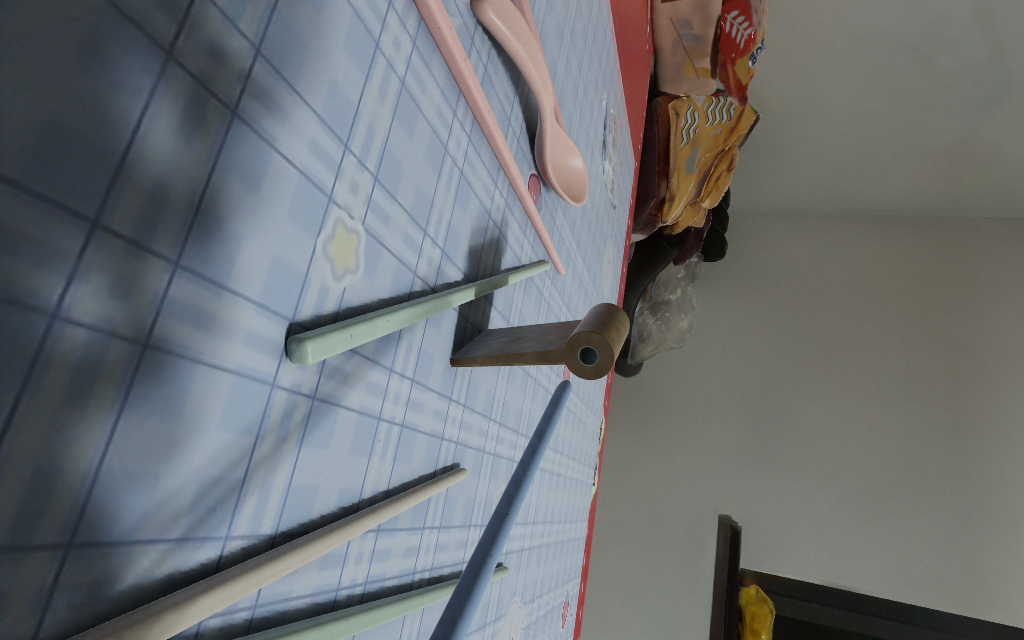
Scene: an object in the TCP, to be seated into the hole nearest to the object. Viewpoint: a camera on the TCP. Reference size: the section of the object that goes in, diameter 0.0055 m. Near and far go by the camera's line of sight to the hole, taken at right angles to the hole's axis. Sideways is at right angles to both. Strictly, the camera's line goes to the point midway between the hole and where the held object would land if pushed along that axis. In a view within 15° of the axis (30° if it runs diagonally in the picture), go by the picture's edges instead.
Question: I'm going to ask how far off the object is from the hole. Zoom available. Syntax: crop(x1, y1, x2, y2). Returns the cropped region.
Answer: crop(530, 310, 630, 410)
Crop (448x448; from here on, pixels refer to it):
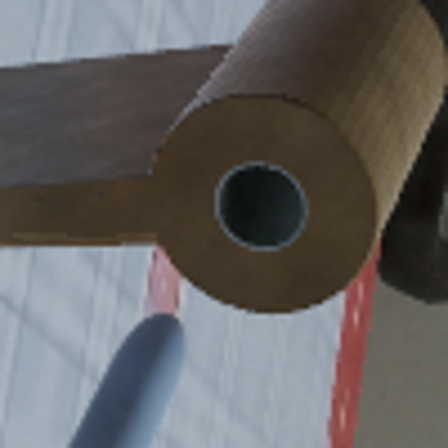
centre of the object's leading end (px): [170, 319]
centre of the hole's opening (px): [260, 206]
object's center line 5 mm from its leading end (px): [152, 357]
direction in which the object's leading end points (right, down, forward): [0.34, -0.47, 0.81]
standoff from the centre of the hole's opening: 22.9 mm
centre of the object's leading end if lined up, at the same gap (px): [197, 312]
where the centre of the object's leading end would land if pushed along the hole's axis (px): [235, 213]
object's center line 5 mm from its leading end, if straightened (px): [153, 346]

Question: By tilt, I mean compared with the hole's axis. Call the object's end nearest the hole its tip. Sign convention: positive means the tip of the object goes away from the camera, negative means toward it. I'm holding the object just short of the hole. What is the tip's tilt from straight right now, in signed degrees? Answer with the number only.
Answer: -10

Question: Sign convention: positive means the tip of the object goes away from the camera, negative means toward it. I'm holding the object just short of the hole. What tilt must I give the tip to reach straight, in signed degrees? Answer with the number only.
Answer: 10

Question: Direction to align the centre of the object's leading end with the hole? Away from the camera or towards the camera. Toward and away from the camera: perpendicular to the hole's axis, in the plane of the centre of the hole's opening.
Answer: towards

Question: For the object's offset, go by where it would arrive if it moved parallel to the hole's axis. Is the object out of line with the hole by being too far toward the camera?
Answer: No
